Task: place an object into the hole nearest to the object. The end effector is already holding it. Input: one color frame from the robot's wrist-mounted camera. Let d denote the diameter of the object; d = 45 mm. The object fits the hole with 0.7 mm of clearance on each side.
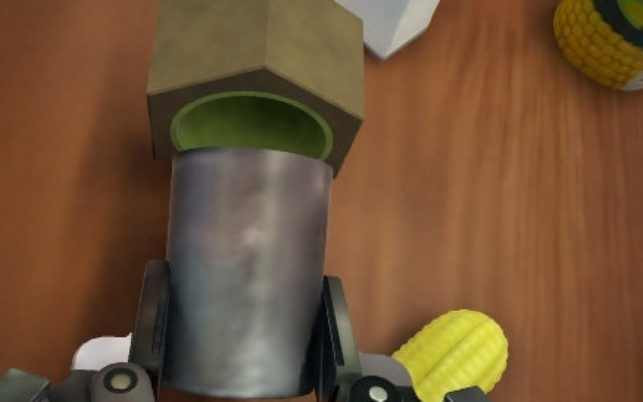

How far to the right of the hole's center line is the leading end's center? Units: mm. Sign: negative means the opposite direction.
1

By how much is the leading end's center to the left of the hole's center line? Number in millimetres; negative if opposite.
-1

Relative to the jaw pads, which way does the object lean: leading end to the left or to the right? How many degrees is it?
left, 0.3°

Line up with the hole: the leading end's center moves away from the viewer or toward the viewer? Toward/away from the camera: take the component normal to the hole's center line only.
away

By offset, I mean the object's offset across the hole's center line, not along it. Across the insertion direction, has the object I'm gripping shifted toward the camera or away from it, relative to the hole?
It has shifted toward the camera.

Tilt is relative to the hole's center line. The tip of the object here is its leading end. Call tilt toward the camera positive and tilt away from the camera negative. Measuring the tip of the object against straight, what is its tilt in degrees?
+18.5°

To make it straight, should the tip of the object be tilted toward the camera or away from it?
The tip should be tilted 18.5° away from the camera.

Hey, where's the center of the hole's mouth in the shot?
(251, 141)

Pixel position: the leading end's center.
(253, 165)

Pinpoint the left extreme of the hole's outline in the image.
(177, 136)

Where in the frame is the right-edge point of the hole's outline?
(325, 147)

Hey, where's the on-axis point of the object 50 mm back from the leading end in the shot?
(239, 343)

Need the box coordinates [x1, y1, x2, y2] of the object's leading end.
[173, 145, 333, 181]

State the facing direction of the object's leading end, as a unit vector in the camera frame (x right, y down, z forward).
[0.08, -1.00, 0.06]

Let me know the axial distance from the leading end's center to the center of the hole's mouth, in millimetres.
15 mm

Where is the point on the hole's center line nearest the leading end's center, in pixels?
(248, 185)

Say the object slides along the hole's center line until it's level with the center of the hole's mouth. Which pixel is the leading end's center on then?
(256, 119)

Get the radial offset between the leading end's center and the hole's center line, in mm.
12 mm
